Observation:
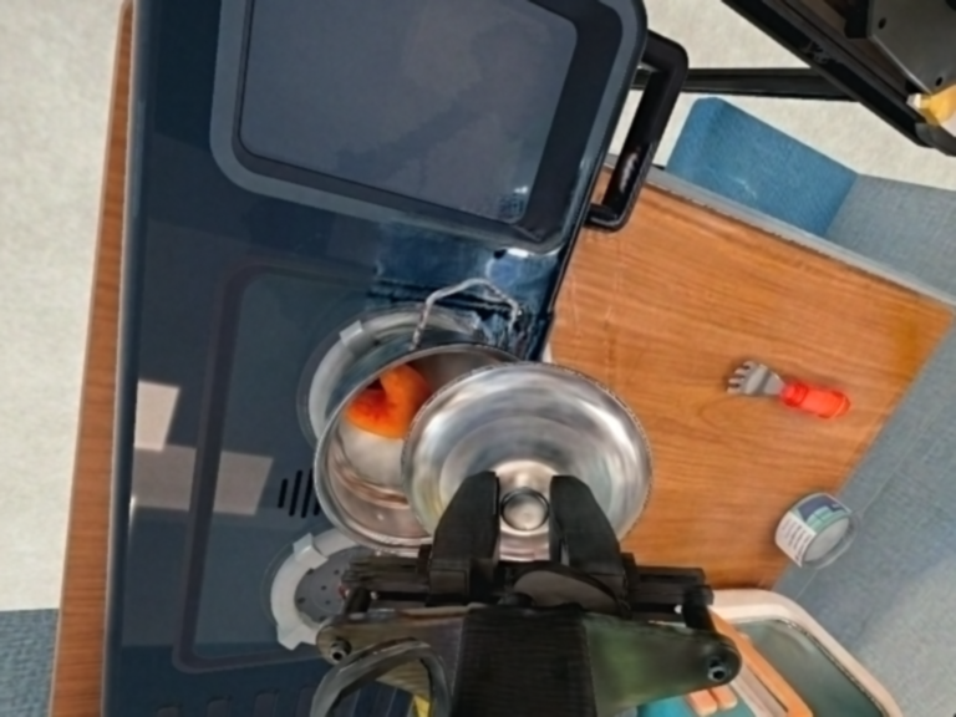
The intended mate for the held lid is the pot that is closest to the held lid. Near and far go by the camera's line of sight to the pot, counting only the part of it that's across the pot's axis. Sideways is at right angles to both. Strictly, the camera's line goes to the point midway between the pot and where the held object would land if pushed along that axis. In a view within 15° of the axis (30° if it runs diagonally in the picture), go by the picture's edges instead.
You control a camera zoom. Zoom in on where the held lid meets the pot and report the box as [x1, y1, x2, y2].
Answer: [210, 190, 730, 710]
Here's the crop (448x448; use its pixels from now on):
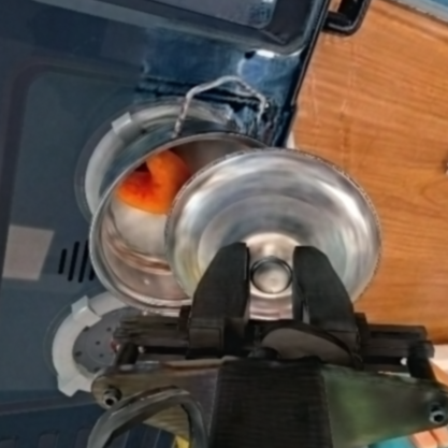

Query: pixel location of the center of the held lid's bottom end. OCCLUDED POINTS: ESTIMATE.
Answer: (271, 245)

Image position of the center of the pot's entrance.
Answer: (201, 230)

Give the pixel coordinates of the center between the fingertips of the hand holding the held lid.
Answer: (271, 267)

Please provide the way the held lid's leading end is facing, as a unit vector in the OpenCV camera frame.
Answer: [0.08, -0.37, 0.92]

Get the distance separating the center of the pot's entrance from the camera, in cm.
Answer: 22.3 cm

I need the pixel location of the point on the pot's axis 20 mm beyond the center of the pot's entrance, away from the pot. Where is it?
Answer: (215, 257)

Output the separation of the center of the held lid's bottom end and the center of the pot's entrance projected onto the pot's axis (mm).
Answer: 21.2

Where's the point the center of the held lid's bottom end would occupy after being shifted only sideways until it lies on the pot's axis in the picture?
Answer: (216, 259)

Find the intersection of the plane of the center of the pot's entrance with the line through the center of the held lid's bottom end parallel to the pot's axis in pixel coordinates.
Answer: (253, 217)

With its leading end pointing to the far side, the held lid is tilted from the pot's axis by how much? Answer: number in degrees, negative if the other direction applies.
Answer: +16.3

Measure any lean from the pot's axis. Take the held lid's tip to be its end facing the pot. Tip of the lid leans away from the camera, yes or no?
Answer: Yes
